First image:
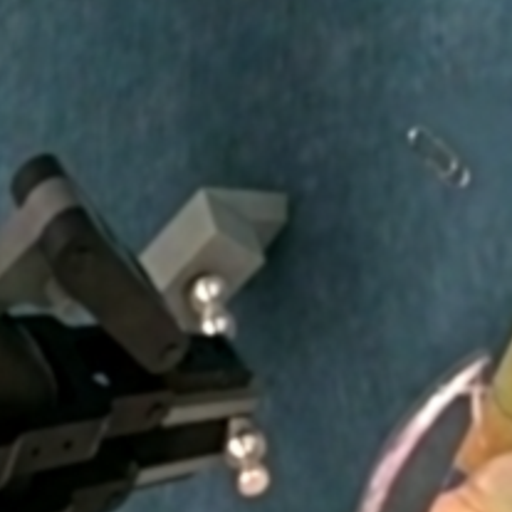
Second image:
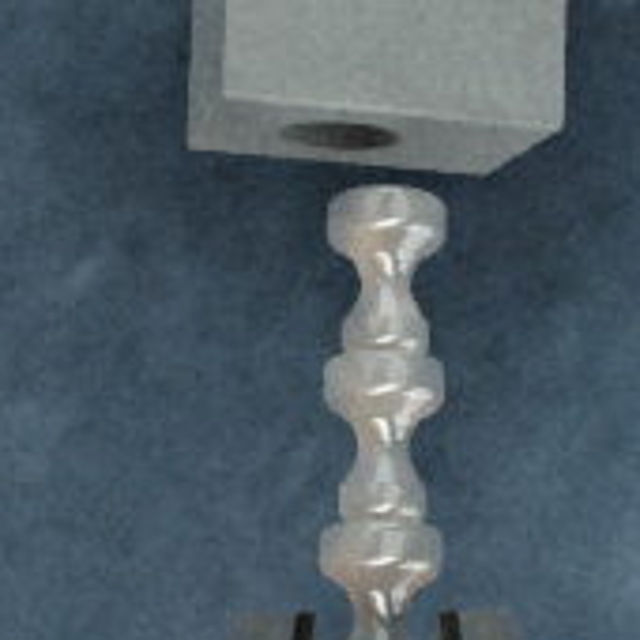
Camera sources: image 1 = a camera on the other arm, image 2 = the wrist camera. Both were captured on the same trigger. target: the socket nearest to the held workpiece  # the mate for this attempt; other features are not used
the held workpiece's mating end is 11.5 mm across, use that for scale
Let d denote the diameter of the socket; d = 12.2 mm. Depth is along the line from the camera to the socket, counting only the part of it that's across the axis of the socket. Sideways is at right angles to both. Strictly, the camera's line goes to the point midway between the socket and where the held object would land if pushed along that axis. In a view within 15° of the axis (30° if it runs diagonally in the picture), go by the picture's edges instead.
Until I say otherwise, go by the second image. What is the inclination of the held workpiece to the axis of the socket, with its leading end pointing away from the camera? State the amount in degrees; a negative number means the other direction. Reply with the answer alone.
8
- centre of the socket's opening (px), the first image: [198, 289]
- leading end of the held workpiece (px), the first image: [208, 290]
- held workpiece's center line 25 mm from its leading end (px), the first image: [219, 344]
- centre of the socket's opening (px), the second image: [340, 136]
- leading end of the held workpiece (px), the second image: [386, 201]
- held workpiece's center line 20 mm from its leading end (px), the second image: [384, 401]
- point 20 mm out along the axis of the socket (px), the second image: [332, 338]
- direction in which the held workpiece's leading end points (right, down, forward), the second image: [0.00, -0.98, 0.20]
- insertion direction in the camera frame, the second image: [0.03, -1.00, 0.07]
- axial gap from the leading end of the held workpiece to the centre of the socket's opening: 6.4 mm
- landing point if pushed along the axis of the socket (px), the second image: [389, 136]
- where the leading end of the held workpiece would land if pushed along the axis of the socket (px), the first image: [204, 276]
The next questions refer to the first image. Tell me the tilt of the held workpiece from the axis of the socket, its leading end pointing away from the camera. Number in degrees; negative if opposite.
6
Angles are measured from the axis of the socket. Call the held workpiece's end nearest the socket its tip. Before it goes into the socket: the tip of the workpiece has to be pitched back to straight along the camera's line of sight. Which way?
Toward the lens
